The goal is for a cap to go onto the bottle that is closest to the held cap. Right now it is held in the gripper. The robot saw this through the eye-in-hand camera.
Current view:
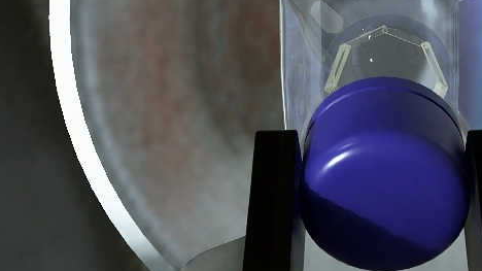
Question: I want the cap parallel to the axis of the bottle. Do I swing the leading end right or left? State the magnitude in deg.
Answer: 1.1° right
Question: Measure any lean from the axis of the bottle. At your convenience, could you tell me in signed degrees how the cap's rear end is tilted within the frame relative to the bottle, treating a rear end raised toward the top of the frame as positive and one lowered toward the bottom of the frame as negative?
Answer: -22.6°
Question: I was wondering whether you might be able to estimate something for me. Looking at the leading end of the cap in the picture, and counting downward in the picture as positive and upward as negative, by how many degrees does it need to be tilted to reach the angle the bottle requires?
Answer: +22.6°
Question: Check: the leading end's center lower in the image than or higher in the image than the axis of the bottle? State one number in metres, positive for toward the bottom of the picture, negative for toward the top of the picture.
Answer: 0.0109
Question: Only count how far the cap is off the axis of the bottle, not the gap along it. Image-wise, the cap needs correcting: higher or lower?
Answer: Higher
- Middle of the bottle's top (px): [385, 88]
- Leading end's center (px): [383, 147]
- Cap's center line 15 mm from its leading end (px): [383, 190]
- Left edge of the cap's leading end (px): [304, 147]
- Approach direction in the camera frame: [0.07, -0.21, 0.98]
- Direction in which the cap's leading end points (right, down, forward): [0.04, -0.57, 0.82]
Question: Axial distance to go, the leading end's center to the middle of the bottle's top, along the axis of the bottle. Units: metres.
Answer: Can't tell exactly from nearly end-on: roughly 0.0070 to 0.0240 m. A side view would help.
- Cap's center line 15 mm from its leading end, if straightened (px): [382, 161]
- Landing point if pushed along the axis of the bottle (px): [384, 139]
